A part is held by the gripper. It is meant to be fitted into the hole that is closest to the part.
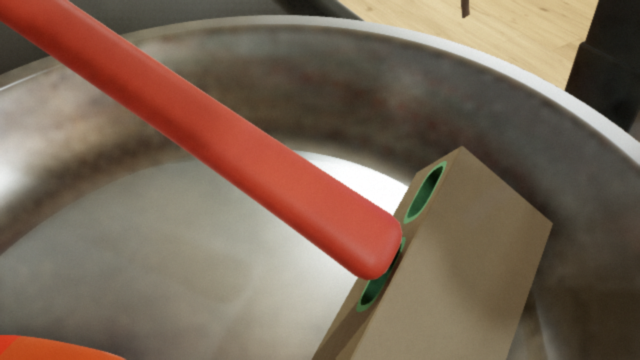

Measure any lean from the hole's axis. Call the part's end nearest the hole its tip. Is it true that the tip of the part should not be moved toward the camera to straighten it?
Yes
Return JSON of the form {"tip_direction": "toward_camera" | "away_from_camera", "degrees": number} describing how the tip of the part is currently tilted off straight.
{"tip_direction": "toward_camera", "degrees": 5}
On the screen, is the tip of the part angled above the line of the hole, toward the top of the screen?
Yes
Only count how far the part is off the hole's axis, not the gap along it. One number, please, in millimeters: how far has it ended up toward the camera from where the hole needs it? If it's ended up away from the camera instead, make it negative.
+5 mm
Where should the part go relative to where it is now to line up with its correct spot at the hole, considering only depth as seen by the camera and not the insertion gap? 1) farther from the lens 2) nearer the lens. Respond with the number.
1
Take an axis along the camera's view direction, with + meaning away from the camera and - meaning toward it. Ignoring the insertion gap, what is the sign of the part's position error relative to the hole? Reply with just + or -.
-
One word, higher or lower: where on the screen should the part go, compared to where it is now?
lower
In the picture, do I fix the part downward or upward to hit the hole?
Fix it downward in the picture.
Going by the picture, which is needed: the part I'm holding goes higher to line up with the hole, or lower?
lower
